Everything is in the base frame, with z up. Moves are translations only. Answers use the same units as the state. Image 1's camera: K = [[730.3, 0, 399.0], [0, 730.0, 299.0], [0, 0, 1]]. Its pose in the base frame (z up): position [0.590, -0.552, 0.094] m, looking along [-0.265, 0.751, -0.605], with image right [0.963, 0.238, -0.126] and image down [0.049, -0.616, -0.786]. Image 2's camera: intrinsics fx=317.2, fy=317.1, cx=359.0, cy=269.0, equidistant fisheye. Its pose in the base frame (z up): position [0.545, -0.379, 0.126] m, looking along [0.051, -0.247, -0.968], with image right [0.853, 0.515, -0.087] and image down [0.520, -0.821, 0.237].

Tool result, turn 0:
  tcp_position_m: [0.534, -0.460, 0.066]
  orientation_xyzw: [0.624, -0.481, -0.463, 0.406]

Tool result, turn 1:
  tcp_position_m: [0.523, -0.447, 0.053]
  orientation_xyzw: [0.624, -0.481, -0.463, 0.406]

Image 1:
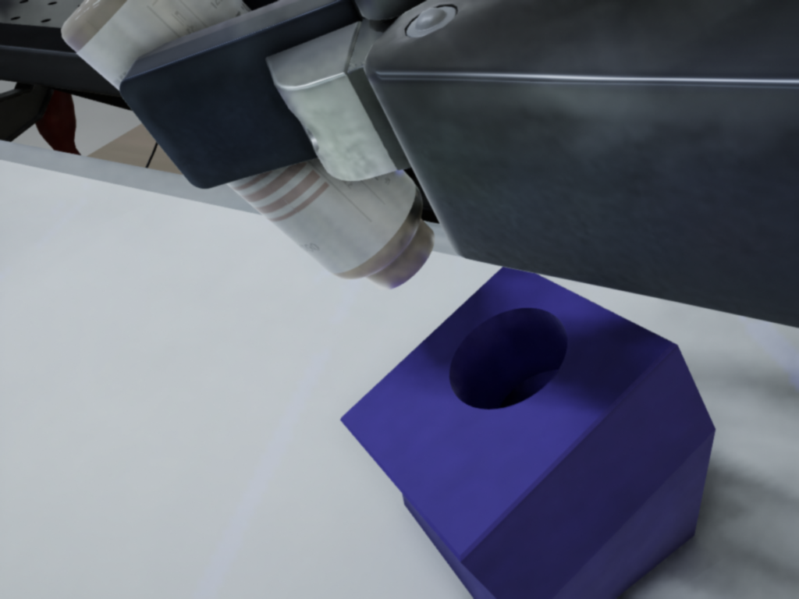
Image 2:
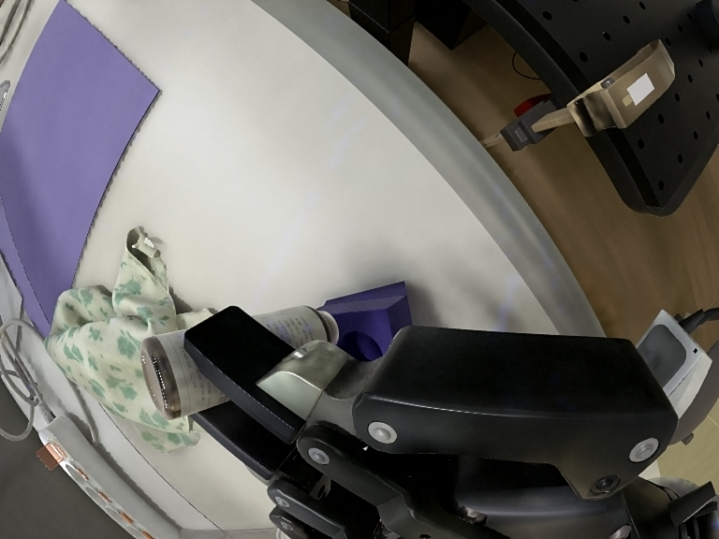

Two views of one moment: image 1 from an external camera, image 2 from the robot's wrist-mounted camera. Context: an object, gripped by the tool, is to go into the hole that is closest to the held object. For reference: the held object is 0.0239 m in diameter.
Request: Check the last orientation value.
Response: [0.624, -0.481, -0.463, 0.406]

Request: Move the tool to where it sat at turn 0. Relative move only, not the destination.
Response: [0.011, -0.013, 0.013]

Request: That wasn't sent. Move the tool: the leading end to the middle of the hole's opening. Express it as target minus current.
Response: [0.021, -0.010, -0.015]
